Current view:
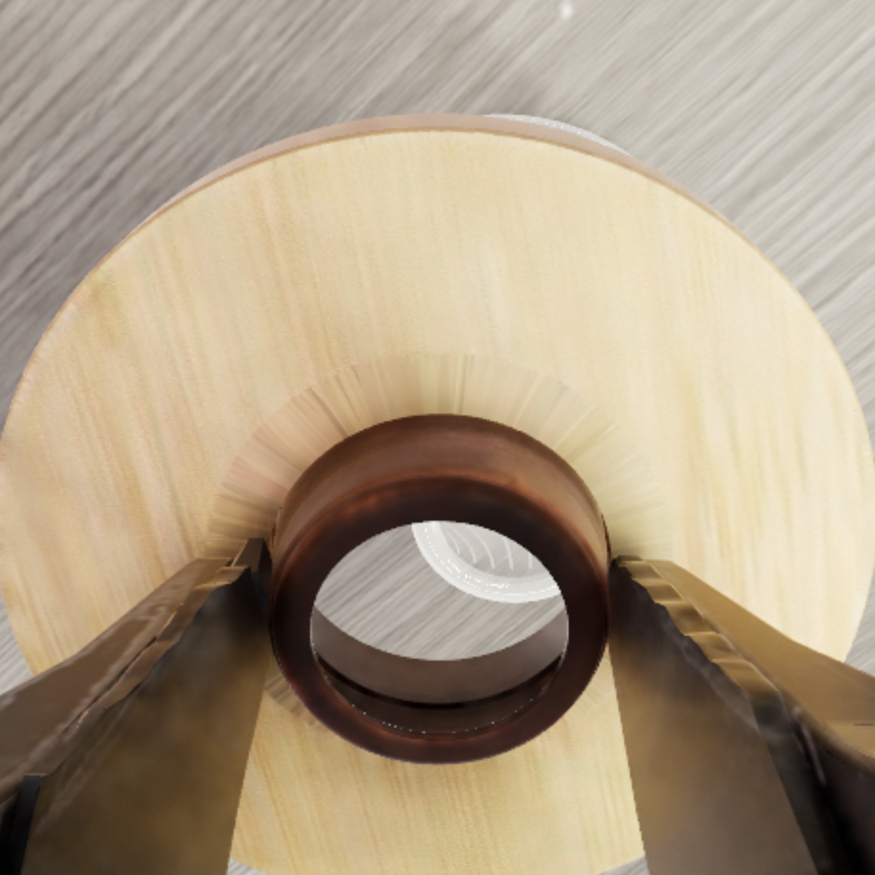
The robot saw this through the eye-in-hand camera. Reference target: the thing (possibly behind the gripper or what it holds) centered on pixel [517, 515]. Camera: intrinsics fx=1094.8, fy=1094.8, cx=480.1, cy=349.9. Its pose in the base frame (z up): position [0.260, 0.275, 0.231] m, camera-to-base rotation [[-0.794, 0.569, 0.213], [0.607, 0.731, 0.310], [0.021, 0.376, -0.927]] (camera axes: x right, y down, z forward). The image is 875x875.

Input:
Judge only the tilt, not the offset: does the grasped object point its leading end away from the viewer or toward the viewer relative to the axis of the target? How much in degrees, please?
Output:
away, 2°
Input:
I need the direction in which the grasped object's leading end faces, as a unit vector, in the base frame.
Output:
[0.02, 0.02, -1.00]
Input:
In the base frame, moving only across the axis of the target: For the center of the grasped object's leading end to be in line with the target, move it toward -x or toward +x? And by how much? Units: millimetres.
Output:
-x, 7.1 mm
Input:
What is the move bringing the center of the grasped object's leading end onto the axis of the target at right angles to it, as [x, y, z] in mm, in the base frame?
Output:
[-7.1, 10.1, 0.0]
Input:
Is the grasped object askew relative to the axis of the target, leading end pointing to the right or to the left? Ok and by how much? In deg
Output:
0°
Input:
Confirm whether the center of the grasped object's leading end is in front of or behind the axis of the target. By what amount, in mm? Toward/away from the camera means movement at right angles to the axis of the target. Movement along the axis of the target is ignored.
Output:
in front, 4.1 mm
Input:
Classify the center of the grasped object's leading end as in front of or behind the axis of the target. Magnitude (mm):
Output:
in front, 4.1 mm
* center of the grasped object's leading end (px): (441,525)
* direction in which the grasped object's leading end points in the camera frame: [-0.03, -0.35, 0.94]
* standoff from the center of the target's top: 8.7 mm
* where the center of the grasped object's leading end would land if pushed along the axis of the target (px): (441,496)
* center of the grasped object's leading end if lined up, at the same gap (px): (520,546)
